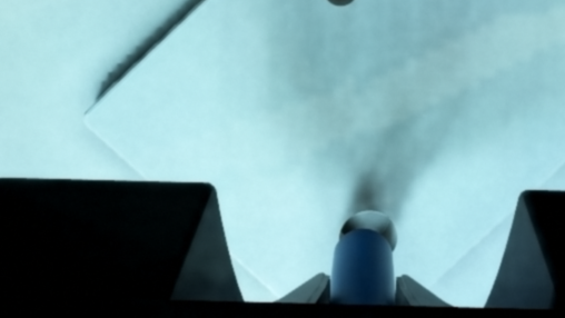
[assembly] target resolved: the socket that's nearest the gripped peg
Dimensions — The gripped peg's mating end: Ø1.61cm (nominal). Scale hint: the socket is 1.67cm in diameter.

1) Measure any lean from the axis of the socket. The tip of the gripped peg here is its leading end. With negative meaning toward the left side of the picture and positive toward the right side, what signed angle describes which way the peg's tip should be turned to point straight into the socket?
-4.8°
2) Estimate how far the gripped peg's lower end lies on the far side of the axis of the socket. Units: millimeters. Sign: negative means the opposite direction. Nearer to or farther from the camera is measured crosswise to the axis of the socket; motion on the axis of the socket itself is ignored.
-1.3
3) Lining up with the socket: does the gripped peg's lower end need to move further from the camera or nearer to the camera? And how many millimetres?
Further, 1.3 mm
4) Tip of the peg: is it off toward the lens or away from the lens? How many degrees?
Away from the lens, 8.2°
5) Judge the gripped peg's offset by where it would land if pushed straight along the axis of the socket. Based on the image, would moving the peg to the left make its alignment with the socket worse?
Yes
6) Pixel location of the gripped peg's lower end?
(363, 257)
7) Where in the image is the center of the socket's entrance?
(368, 238)
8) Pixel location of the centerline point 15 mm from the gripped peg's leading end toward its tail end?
(362, 282)
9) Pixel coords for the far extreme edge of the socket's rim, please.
(374, 264)
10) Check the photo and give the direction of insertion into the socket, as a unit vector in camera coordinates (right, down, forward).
[-0.11, -0.16, 0.98]
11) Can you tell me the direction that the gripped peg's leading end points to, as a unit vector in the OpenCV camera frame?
[0.00, -0.04, 1.00]
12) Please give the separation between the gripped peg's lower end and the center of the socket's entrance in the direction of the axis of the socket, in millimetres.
11.1 mm
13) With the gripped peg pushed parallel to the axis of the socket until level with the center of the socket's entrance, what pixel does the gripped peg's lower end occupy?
(359, 236)
